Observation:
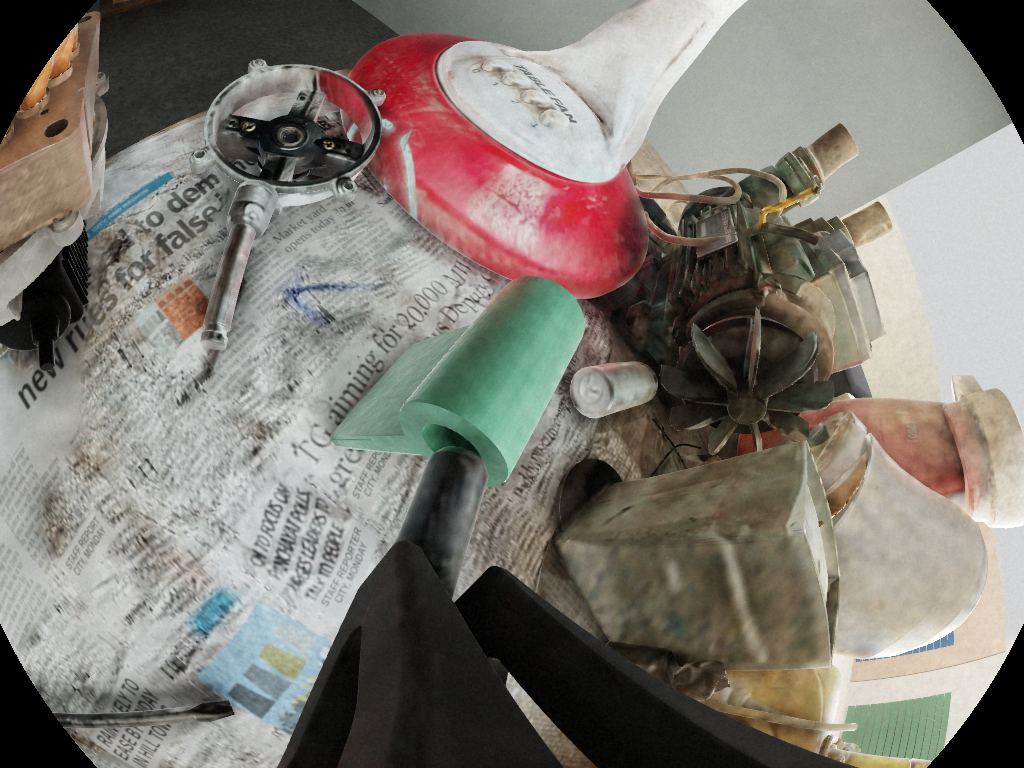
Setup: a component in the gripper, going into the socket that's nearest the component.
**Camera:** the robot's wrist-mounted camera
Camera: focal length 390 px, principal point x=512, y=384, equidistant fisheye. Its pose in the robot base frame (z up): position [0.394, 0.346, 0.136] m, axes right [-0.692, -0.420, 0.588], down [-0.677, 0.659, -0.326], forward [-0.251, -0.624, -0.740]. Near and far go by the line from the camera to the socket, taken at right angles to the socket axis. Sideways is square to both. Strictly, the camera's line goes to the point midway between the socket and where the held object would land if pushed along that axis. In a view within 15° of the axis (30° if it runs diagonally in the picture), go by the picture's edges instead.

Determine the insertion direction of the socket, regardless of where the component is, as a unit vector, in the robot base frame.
[0.00, -1.00, 0.00]

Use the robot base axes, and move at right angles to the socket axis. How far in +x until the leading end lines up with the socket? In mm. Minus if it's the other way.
2

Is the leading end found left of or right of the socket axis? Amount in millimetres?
Right, 3 mm

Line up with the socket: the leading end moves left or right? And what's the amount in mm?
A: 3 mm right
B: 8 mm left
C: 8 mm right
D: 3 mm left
D

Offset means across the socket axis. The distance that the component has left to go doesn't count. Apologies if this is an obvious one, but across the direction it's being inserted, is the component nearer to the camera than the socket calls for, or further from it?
nearer

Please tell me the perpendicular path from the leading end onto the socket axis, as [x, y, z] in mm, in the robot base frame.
[1.7, 0.0, -5.6]

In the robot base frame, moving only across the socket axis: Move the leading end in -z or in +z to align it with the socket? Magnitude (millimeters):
-z, 6 mm

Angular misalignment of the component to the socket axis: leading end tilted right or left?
Left

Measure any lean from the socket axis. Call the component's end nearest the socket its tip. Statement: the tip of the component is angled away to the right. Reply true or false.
false

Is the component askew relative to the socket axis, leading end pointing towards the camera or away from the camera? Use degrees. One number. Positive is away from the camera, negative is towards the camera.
8

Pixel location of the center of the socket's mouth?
x=451, y=448

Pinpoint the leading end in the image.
x=461, y=460

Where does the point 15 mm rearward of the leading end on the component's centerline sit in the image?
x=438, y=524

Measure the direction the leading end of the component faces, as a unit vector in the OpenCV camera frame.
[0.21, -0.68, 0.71]

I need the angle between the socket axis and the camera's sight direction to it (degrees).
64°

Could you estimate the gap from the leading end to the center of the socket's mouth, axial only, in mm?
4 mm

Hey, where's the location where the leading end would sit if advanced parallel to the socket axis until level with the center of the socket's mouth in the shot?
x=469, y=448

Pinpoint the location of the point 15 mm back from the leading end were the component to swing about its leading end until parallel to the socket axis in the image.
x=423, y=519

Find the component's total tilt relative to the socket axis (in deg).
13°
